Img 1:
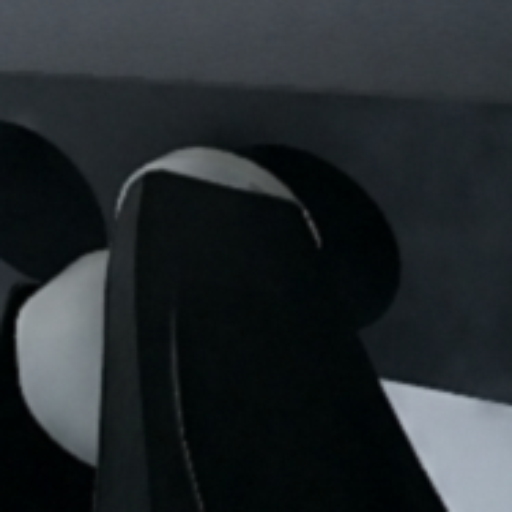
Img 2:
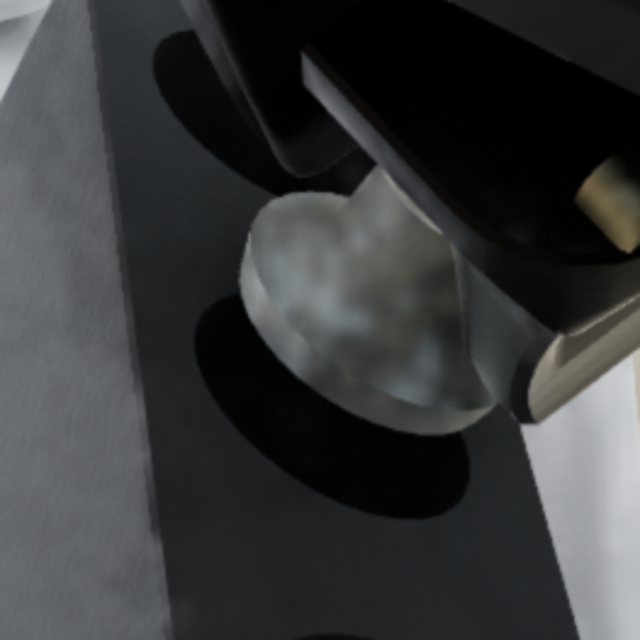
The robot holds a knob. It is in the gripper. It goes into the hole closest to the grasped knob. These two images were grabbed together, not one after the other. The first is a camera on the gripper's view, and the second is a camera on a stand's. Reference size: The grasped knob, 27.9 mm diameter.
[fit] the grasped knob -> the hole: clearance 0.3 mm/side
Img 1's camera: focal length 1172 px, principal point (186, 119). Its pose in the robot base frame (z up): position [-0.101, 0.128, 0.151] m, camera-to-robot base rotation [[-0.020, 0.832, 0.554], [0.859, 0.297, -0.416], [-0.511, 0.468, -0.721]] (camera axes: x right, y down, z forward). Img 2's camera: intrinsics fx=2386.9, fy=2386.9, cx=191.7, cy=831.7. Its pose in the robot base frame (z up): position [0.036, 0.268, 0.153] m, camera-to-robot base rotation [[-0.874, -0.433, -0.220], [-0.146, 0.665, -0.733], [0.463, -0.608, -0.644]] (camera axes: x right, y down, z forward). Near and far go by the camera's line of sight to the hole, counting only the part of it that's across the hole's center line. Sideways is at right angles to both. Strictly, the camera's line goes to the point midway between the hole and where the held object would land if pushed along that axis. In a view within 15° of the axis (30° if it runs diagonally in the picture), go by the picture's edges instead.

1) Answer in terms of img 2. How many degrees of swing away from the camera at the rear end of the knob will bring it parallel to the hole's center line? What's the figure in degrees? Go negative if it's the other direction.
3

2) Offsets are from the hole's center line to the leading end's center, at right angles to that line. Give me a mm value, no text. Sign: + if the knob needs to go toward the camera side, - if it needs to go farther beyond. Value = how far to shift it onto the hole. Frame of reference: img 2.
8

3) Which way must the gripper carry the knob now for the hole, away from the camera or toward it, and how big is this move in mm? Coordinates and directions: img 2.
Toward the camera, 8 mm.

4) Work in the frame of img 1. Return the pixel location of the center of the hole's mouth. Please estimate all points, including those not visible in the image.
(294, 242)

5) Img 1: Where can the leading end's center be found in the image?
(227, 234)

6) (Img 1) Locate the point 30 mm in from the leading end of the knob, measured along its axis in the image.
(104, 392)

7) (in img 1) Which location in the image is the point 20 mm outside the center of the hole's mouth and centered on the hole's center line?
(217, 336)

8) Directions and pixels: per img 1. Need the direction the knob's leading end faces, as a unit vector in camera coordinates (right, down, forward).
[0.47, -0.51, 0.72]

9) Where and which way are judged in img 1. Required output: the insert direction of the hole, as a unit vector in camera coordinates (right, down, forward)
[0.51, -0.47, 0.72]

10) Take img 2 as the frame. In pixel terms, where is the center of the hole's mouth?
(335, 403)

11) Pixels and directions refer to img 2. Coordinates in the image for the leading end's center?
(366, 331)

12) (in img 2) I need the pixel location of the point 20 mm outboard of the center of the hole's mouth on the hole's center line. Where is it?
(453, 231)

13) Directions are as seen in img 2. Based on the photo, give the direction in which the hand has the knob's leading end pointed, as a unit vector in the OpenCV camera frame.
[-0.43, 0.59, 0.69]

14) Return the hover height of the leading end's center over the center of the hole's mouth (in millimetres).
4 mm

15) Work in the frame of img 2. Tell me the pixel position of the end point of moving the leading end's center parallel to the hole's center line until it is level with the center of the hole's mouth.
(347, 359)

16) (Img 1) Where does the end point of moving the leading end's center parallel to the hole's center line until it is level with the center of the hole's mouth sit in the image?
(240, 219)
